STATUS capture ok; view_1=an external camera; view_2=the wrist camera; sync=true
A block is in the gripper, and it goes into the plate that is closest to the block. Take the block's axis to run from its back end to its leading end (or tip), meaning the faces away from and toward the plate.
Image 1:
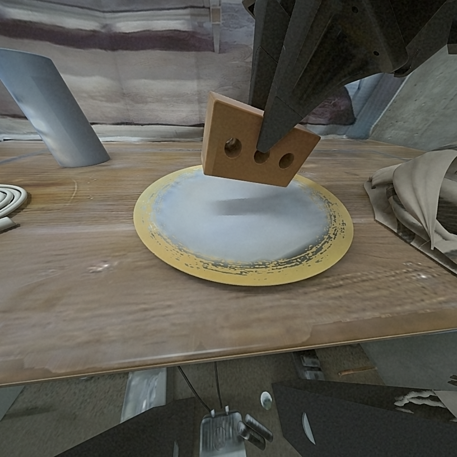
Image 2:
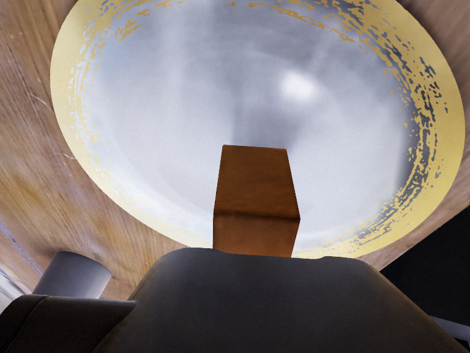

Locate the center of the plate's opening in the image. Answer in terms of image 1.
(240, 192)
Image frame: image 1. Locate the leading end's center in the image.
(245, 173)
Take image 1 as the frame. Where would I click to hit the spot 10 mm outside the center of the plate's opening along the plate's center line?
(241, 185)
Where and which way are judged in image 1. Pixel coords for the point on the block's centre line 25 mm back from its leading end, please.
(254, 150)
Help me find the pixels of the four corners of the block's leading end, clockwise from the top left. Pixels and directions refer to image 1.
(200, 158), (275, 172), (286, 187), (203, 175)
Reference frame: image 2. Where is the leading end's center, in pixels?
(247, 214)
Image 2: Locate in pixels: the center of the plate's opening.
(236, 174)
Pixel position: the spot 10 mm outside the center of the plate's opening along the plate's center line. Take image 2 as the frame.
(233, 185)
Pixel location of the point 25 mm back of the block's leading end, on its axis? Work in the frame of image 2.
(247, 245)
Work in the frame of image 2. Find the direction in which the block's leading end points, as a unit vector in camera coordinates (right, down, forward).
[0.04, -0.59, 0.81]
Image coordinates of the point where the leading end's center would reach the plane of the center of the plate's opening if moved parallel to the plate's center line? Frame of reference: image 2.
(255, 179)
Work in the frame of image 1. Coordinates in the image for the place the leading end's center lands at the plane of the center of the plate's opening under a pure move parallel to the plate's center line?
(242, 197)
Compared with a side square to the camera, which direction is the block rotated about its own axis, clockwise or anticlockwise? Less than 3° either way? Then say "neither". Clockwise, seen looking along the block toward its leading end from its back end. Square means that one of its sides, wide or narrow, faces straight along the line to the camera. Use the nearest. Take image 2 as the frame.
Clockwise
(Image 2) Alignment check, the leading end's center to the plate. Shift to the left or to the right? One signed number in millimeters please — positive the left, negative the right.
+13.6
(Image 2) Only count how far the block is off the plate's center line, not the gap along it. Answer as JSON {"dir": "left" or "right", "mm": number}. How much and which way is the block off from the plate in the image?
{"dir": "right", "mm": 13.6}
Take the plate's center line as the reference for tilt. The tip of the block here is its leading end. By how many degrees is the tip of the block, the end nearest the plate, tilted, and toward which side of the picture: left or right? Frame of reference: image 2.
8° to the left
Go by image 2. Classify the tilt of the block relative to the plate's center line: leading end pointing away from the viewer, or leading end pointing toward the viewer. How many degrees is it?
Away, 14°
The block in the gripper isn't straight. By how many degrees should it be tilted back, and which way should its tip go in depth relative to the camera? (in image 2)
14°, tip toward the camera
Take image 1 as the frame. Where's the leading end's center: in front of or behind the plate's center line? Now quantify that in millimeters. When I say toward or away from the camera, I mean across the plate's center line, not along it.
In front, 13.1 mm
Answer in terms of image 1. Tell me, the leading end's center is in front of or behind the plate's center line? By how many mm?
In front, 13.1 mm
